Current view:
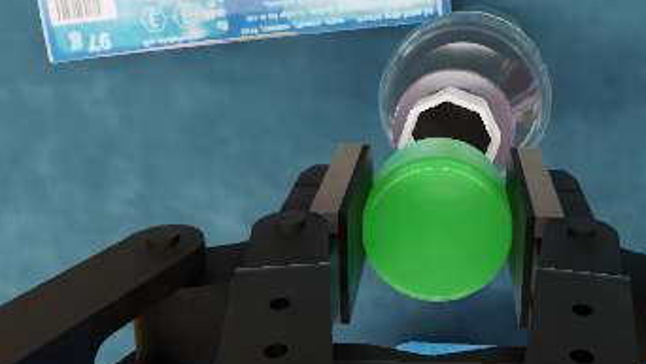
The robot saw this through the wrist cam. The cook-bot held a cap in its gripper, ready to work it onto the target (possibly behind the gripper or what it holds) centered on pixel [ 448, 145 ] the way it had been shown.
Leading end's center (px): (439, 203)
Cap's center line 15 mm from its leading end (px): (437, 226)
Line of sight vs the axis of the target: 12°
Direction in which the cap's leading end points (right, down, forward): [0.01, -0.18, 0.98]
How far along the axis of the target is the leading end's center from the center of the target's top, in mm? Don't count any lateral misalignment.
Can't tell exactly from nearly end-on: about 13 to 32 mm. A side view would help.
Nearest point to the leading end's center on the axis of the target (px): (442, 160)
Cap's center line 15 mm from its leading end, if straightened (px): (433, 224)
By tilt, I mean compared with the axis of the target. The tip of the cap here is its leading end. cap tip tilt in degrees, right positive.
-4
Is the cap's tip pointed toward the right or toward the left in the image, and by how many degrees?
Toward the left, 4°
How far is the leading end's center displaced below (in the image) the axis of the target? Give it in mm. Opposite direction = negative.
10
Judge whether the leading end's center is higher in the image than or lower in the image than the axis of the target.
Lower
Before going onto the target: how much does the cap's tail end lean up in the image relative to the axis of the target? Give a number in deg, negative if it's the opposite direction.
-1
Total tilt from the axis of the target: 4°
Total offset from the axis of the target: 10 mm
